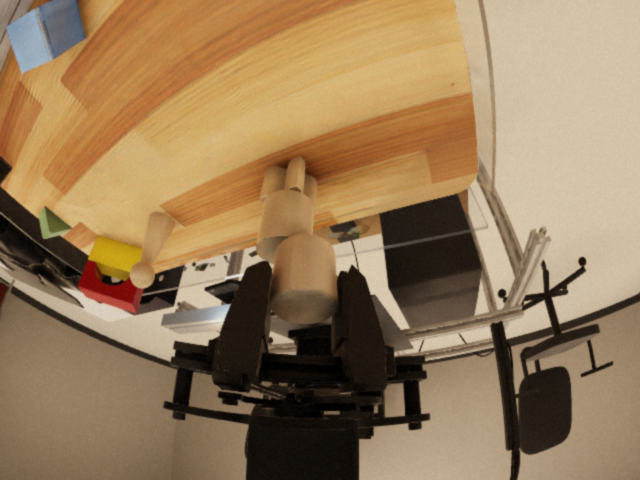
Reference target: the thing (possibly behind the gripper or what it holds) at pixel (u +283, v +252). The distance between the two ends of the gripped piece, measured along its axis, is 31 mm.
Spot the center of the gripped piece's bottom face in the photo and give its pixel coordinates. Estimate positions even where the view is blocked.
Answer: [305, 254]
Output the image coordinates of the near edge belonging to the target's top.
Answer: [284, 235]
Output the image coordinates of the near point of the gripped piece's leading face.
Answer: [308, 232]
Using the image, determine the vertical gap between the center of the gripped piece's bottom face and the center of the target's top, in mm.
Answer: 3.6 mm
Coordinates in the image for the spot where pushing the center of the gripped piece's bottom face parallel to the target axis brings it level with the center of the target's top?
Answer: [305, 248]
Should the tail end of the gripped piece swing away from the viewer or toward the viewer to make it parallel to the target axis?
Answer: Away
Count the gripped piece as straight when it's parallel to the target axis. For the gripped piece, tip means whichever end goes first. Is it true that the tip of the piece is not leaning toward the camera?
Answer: Yes
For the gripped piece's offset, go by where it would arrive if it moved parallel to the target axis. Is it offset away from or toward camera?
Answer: Toward
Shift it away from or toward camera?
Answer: Away
